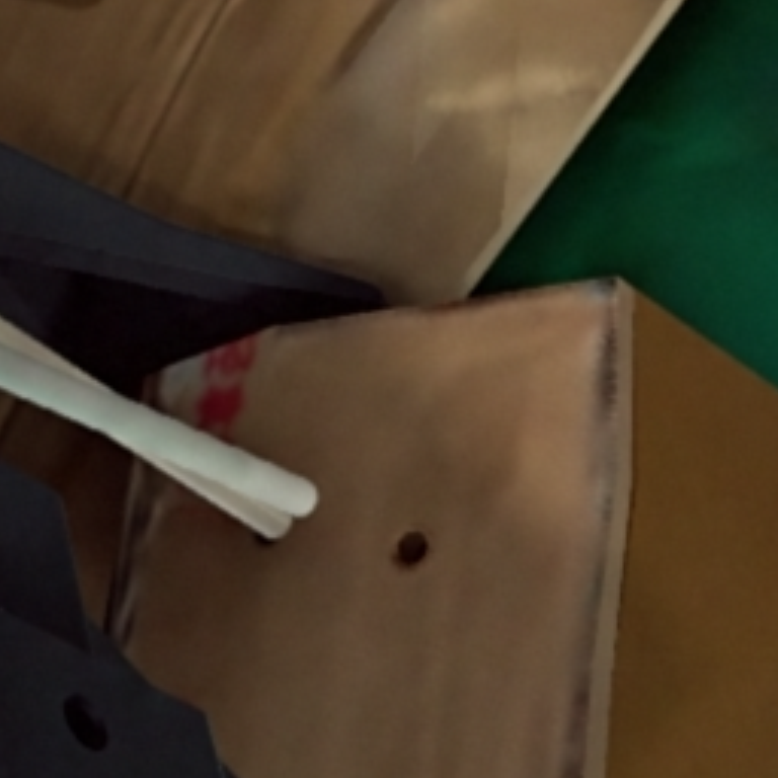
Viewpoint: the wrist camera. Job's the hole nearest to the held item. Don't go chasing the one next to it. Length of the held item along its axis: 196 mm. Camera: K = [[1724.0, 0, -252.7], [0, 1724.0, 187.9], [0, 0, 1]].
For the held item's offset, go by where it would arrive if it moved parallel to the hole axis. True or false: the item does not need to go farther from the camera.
True
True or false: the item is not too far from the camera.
False
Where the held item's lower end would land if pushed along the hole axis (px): (358,527)
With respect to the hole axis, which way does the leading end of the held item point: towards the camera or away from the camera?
Away
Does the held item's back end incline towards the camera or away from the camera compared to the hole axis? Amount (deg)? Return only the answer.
Towards, 4°
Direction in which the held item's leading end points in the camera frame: [0.77, 0.36, 0.52]
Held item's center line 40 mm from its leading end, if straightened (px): (91,385)
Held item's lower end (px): (304,499)
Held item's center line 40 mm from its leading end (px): (99,408)
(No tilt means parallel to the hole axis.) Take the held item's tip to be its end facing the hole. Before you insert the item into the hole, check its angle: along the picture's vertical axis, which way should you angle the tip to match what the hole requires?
Down
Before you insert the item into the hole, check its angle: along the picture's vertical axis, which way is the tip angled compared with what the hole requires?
Up
